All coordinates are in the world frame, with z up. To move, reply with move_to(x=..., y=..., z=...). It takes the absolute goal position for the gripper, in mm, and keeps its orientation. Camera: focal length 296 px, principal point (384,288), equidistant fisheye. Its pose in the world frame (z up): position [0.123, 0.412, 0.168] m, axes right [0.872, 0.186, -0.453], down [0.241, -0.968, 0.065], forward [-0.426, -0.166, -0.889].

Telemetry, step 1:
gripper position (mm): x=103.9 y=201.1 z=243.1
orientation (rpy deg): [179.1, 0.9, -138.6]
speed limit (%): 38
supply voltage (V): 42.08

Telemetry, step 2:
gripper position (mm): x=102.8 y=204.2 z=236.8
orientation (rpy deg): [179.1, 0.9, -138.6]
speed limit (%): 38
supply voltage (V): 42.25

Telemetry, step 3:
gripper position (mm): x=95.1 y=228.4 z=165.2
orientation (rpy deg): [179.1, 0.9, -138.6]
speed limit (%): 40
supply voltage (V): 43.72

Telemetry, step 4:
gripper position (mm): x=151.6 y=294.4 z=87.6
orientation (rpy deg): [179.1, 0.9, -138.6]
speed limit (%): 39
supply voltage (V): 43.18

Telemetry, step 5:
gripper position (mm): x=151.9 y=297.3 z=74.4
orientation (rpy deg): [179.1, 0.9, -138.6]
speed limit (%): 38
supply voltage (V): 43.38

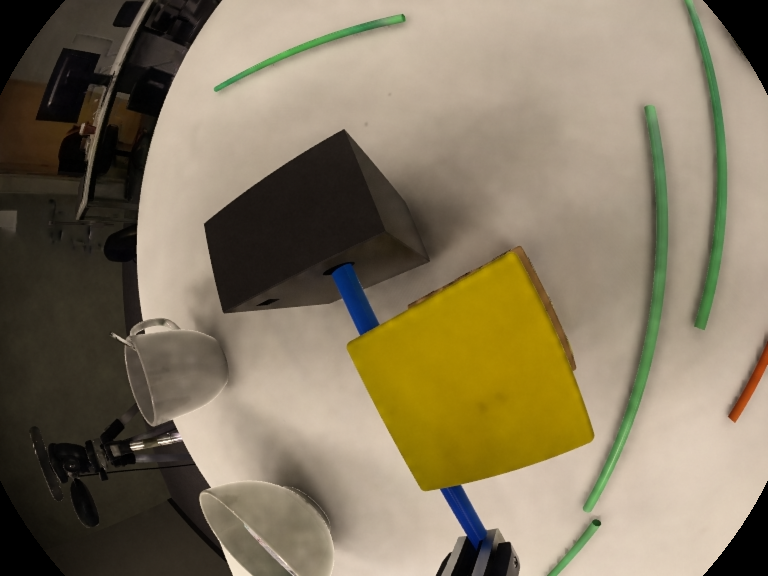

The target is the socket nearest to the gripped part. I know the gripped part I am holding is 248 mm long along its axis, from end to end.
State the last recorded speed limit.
38%
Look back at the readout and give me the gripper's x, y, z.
x=151.9 y=297.3 z=74.4
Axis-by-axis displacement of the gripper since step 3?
x=56.8 y=68.9 z=-90.8
